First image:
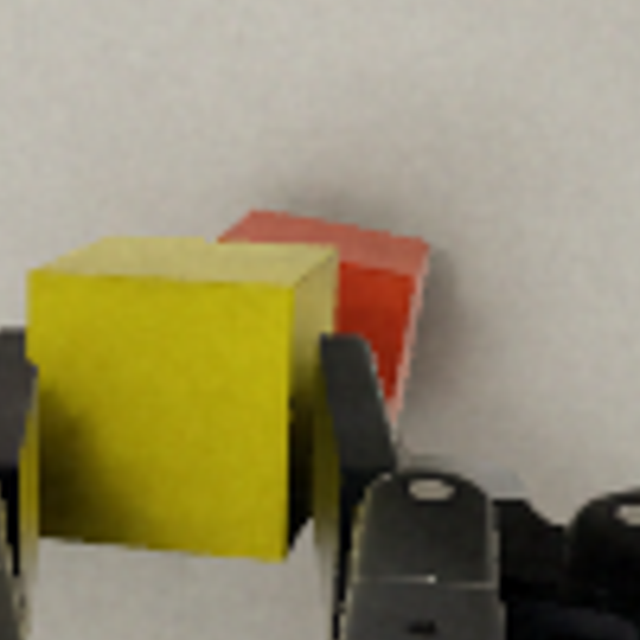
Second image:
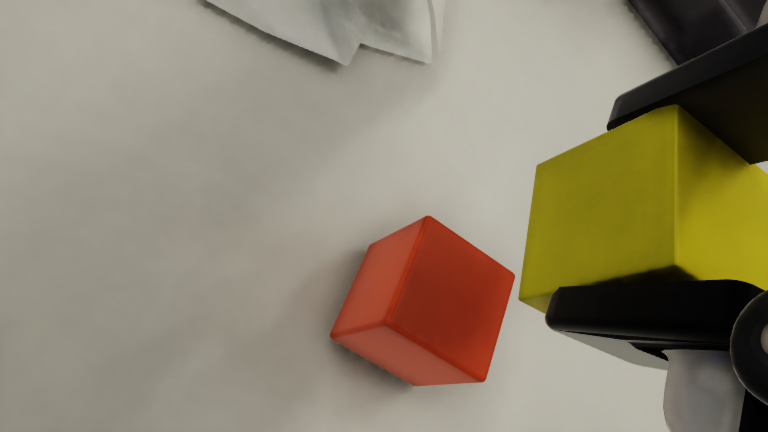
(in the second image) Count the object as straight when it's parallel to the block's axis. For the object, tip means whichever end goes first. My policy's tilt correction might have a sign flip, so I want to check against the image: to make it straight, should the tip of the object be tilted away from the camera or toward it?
The tip should be tilted away from the camera.

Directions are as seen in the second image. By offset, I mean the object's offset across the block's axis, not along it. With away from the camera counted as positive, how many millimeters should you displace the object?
-8.1 mm

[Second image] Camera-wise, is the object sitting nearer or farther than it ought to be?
farther

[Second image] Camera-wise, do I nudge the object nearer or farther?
nearer

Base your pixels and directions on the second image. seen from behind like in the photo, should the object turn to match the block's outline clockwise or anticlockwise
clockwise

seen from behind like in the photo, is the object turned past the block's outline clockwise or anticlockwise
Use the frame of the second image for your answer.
anticlockwise

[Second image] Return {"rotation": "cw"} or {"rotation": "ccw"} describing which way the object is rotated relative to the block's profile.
{"rotation": "ccw"}
